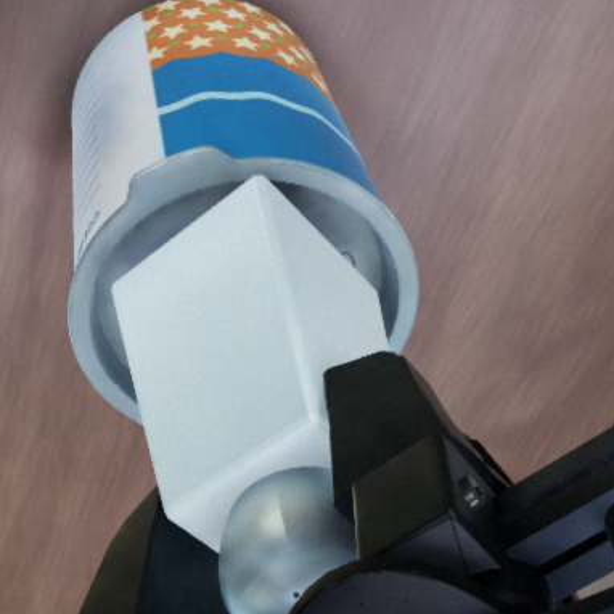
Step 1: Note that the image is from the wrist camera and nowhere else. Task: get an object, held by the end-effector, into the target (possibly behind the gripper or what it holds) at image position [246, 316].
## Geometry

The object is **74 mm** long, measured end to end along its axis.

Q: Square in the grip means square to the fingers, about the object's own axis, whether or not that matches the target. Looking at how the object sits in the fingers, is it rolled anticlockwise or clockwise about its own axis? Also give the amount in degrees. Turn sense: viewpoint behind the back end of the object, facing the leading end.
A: 0°
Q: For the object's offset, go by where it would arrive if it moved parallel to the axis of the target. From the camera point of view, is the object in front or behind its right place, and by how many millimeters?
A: In front, 8.4 mm
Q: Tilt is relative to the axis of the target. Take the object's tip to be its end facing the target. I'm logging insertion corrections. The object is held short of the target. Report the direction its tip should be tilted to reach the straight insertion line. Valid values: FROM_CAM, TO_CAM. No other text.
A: FROM_CAM
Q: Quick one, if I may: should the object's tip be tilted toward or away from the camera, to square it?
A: Away
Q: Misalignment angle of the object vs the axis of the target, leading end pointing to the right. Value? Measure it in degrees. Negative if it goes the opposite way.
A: 0
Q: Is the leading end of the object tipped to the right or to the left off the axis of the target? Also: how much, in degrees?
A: 0°
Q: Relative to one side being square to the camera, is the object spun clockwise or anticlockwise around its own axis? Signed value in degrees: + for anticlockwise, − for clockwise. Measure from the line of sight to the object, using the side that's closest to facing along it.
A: +29
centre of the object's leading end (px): [246, 287]
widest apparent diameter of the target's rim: 310 px
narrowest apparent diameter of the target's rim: 244 px
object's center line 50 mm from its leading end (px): [290, 489]
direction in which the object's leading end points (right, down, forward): [-0.12, -0.65, 0.75]
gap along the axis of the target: 2.3 mm
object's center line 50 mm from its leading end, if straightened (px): [287, 483]
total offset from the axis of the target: 8.4 mm
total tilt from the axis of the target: 2°
